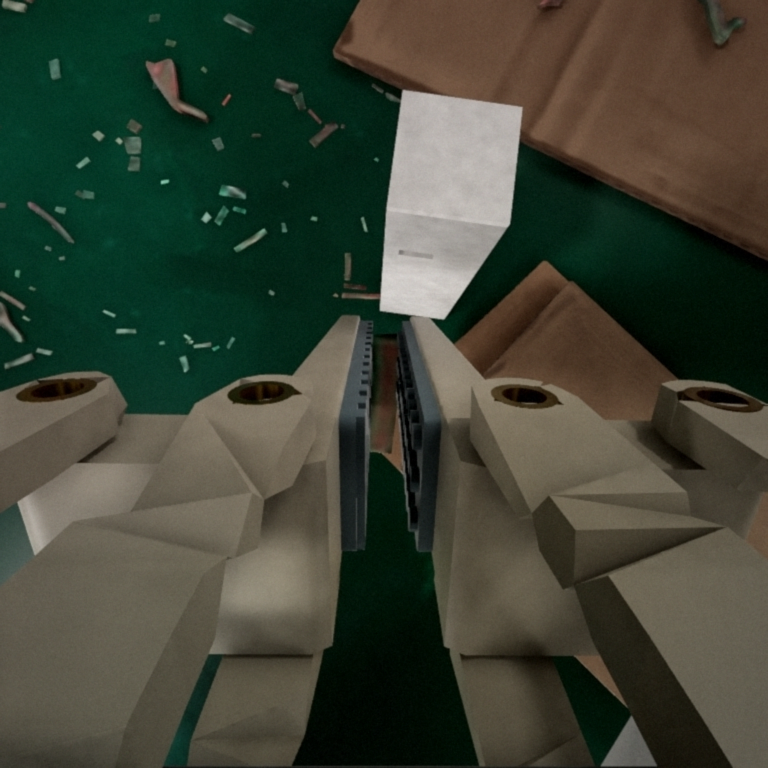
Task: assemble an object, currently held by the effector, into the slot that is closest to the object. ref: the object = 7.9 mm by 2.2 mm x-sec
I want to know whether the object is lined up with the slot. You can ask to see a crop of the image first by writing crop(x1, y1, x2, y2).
crop(290, 210, 550, 470)
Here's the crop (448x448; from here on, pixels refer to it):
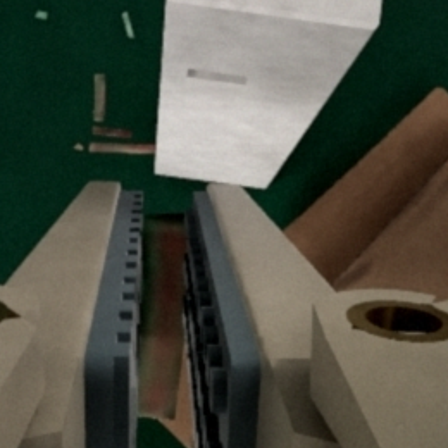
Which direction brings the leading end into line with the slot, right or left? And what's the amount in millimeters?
Right, 3.8 mm
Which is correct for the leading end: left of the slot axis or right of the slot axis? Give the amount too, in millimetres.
Left, 3.8 mm
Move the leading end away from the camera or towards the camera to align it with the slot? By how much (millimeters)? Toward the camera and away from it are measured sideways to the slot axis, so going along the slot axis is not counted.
Towards, 3.1 mm
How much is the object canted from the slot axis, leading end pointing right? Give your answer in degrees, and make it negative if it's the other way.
-1.0
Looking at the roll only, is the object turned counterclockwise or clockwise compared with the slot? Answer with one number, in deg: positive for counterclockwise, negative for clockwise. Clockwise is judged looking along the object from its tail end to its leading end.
+3.4
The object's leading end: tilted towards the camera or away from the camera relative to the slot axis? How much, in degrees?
Away, 0.2°
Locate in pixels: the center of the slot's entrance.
(217, 77)
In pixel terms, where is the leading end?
(173, 210)
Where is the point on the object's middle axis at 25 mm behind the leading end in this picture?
(153, 384)
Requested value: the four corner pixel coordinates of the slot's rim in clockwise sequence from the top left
(188, 68), (249, 77), (246, 85), (186, 76)
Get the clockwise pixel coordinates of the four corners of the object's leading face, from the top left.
(145, 205), (200, 211), (200, 214), (146, 209)
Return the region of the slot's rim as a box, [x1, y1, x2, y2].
[186, 68, 249, 85]
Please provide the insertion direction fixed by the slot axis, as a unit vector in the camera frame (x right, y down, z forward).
[0.13, -0.99, 0.09]
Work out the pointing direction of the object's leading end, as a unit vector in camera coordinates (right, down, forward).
[0.11, -0.99, 0.10]
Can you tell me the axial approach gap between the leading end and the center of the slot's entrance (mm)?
19.1 mm
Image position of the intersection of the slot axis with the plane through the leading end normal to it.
(200, 208)
